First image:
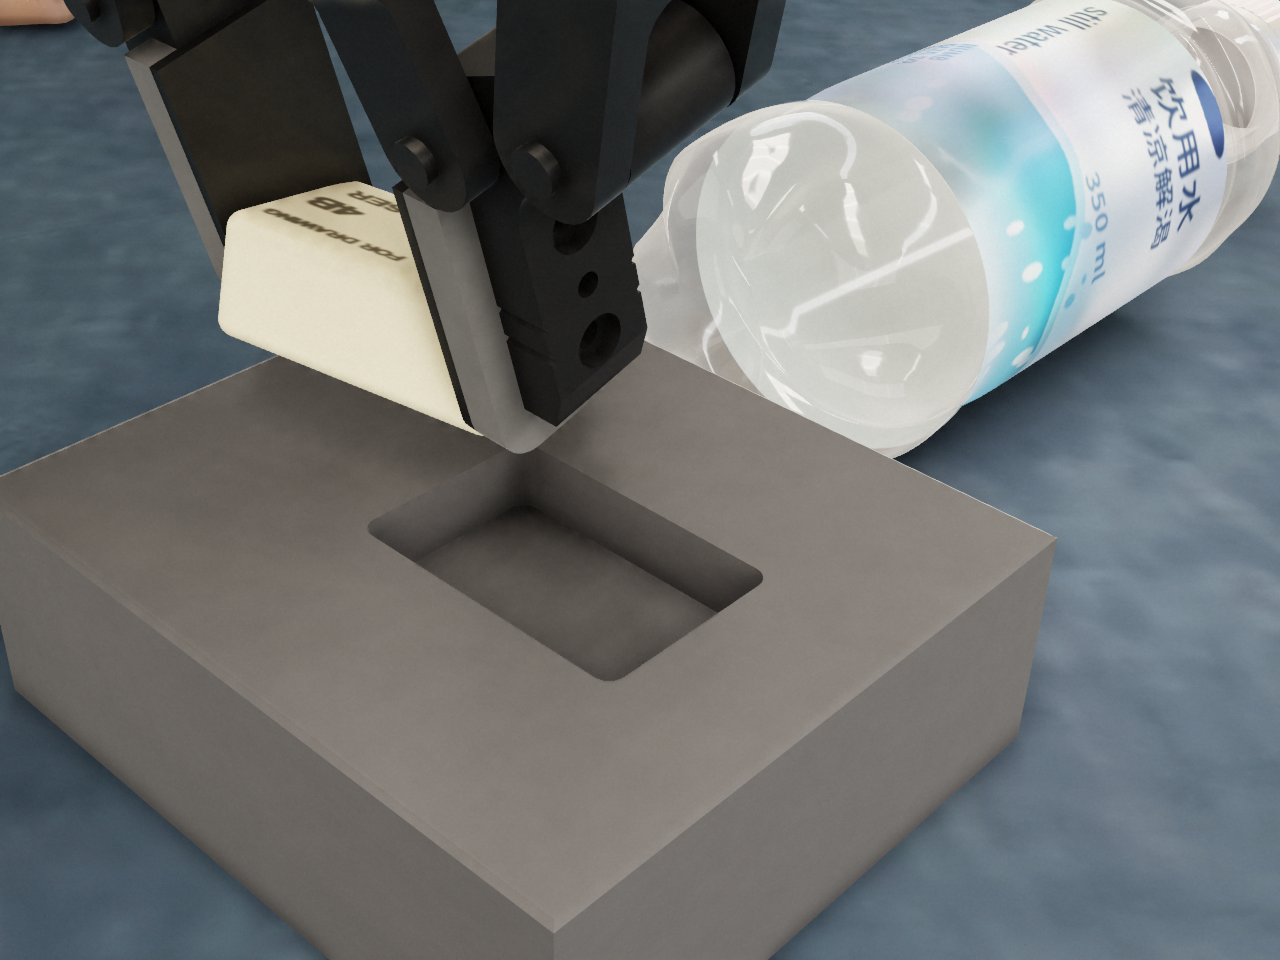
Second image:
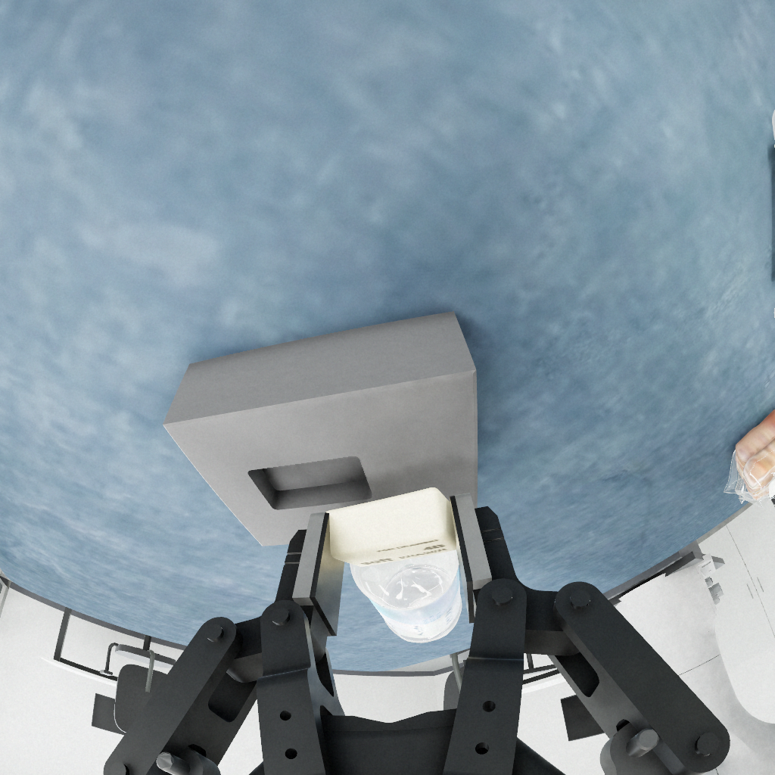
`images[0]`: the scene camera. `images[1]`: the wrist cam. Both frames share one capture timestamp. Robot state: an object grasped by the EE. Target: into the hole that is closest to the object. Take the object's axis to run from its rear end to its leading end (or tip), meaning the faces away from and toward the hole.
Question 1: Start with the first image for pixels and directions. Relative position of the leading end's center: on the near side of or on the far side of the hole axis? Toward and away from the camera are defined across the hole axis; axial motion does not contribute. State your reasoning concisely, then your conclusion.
The first image: leading end at (405, 360), hole at (562, 551)
The second image: leading end at (391, 509), hole at (311, 485)
Let g be the gap along the axis, d the offset away from the first image's camera, and s the offset to the right in the first image
s ≈ -18.3 mm
In the first image it looks 23.5 mm out along the axis: 0.8 g + 0.59 d + 0.03 s = 23.5
In the second image it looks 27.4 mm across the axis (right is positive): 0.92 d - 0.38 s = 27.4
Solving: g = 13.7 mm, d = 22.2 mm
Final answer: Far side

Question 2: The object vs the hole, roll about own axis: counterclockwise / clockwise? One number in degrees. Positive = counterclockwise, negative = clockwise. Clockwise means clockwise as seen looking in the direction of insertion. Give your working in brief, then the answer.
Across its leading end, its midline runs from (276, 310) to (542, 414)
Matched to the hole, that would run from (304, 303) to (517, 424)
So it's rolled about 14° counterclockwise
Final answer: 14

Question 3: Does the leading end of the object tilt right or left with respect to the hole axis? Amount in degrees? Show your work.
Leading end at (405, 360)
10 mm back along its center line: (416, 285)
If it were straight, that would be at (401, 288)
The difference has a component of 14.2 px right
At about 8.33 px/mm, that's 14.2 / 8.33 = 1.7 mm
Its rear end leans asin(1.7 / 10) = 10° that way, so its leading end points left
Final answer: 10° left

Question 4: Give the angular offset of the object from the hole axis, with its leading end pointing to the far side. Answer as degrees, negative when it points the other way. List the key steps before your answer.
Leading end at (405, 360)
10 mm back along its center line: (416, 285)
If it were straight, that would be at (401, 288)
The difference has a component of 5.2 px to the far side
At about 3.88 px/mm, that's 5.2 / 3.88 = 1.3 mm
Its rear end leans asin(1.3 / 10) = 7° that way, so its leading end points to the near side
Final answer: -7

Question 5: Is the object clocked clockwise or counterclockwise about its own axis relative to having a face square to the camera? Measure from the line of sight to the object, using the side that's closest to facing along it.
Clockwise

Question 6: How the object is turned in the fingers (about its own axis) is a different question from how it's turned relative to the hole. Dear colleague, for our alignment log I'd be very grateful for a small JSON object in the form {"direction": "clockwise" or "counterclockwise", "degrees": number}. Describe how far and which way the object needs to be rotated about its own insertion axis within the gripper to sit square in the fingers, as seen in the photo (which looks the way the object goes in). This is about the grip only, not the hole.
{"direction": "clockwise", "degrees": 14}

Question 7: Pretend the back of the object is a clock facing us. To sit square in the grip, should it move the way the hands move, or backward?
It should move the way the hands move, 14°.
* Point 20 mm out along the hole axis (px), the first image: (563, 408)
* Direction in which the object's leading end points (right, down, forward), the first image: [-0.19, 0.89, 0.42]
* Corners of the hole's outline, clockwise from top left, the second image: (245, 470), (357, 455), (373, 498), (273, 510)
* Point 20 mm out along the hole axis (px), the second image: (309, 533)
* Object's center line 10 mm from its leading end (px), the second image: (394, 537)
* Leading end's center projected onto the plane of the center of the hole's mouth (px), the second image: (388, 477)
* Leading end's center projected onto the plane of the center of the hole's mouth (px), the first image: (410, 453)
